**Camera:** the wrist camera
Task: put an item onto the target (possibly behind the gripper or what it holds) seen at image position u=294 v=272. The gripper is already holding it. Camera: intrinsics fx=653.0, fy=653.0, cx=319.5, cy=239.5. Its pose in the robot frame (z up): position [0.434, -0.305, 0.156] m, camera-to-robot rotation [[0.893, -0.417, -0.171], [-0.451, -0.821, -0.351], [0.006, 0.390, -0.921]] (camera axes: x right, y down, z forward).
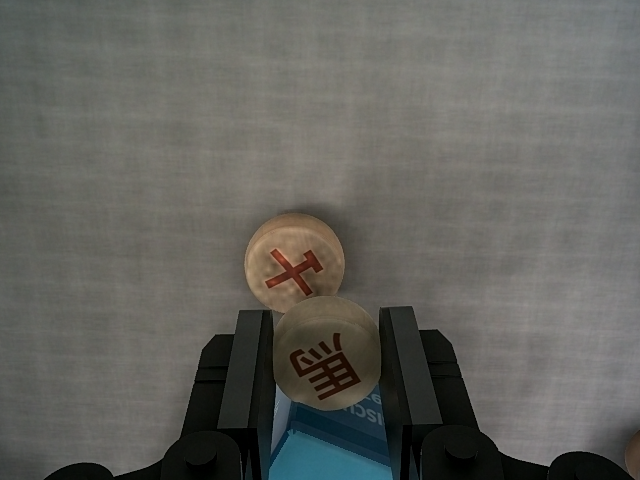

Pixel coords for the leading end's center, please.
(326,340)

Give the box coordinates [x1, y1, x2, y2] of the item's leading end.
[273, 294, 379, 384]

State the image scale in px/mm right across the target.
4.1

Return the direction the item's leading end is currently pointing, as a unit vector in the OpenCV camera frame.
[-0.01, -0.39, 0.92]

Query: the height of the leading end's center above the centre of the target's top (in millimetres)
15.8 mm

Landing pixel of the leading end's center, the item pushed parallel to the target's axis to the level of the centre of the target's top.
(325,307)

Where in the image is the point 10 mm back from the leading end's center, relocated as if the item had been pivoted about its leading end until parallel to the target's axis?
(327,365)

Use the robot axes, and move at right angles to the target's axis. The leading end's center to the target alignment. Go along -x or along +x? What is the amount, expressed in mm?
-x, 2.5 mm

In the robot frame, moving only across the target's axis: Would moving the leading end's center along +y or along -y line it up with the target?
+y

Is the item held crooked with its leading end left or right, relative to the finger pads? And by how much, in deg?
Right, 0.1°

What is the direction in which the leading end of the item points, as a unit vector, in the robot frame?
[0.00, 0.00, -1.00]

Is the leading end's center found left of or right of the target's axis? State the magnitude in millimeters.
Right, 8.0 mm

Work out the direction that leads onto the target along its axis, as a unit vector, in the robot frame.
[0.00, 0.00, -1.00]

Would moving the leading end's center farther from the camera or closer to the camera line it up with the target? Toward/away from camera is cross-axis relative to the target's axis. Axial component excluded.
Closer

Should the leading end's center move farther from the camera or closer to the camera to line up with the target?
Closer

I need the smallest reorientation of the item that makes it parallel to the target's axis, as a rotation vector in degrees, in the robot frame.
[0, 0, 0]

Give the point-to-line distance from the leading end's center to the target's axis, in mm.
12.5 mm
